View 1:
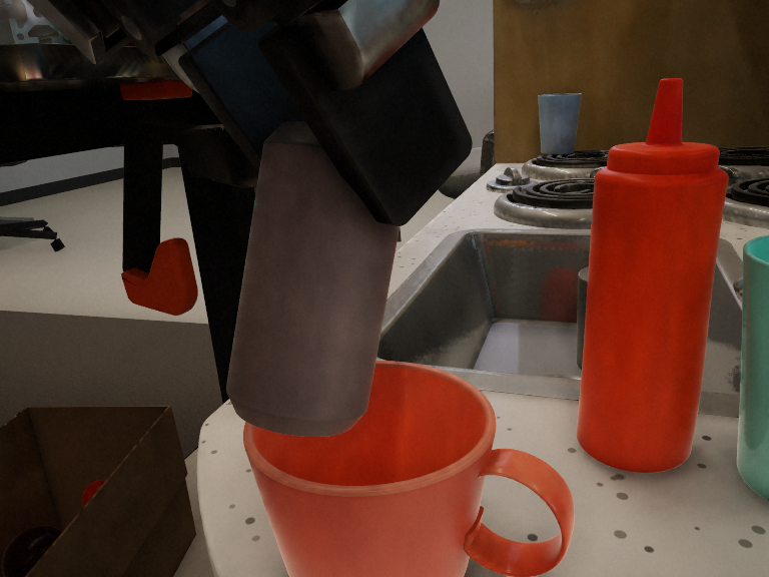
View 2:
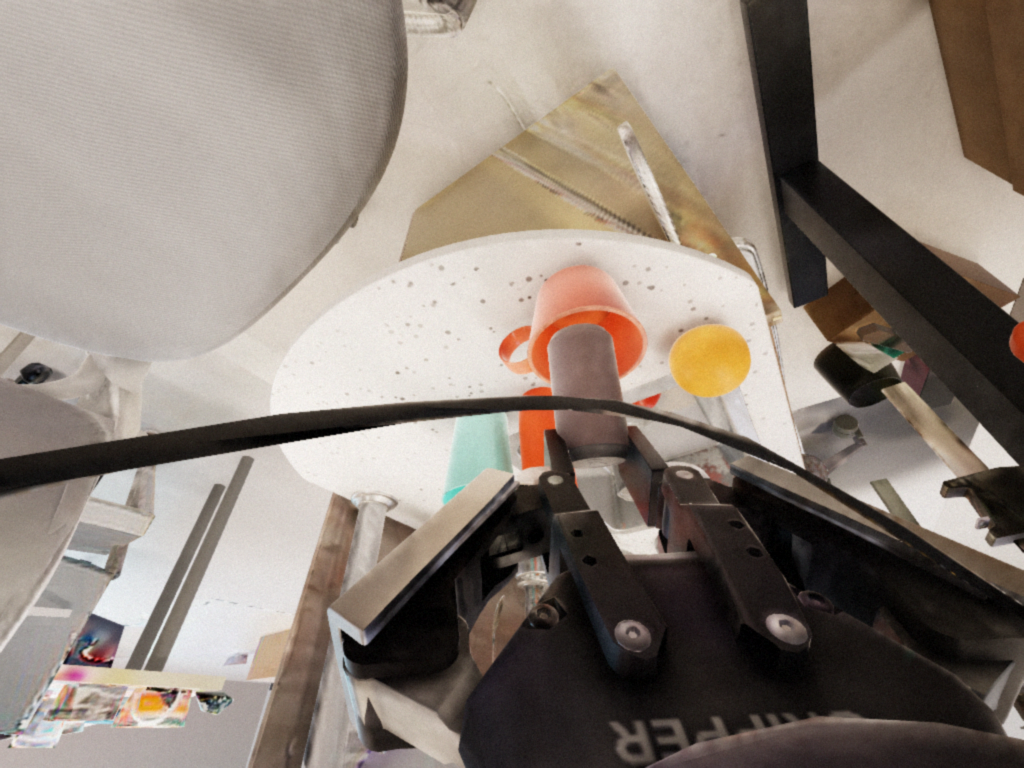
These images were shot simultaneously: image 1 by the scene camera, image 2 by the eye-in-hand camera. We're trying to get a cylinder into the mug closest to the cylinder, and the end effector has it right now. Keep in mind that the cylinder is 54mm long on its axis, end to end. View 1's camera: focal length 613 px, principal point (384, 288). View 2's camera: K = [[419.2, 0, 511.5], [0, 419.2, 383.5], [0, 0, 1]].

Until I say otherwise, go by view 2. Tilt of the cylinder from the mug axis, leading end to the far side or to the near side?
Near side

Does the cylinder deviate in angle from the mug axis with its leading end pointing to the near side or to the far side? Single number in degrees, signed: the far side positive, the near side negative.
-19

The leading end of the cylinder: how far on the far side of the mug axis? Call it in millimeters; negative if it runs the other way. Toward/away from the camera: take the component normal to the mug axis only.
-24.3

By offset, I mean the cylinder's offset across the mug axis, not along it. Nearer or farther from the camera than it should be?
nearer

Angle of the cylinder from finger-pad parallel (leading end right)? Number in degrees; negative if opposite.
-1

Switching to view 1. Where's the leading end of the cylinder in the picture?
(295, 415)

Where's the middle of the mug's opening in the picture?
(369, 414)

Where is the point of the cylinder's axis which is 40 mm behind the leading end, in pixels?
(328, 211)

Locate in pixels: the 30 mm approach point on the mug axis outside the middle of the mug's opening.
(360, 293)

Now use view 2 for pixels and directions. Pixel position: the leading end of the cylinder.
(578, 336)

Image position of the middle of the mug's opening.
(586, 352)

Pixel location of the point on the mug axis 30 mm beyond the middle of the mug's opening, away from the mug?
(595, 401)

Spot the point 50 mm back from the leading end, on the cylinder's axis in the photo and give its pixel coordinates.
(594, 452)

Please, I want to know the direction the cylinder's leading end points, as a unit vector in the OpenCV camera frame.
[-0.06, -0.93, 0.37]

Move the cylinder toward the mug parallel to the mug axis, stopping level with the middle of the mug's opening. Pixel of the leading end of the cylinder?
(575, 316)

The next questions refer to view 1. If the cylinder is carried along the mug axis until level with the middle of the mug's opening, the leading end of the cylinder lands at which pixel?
(301, 471)
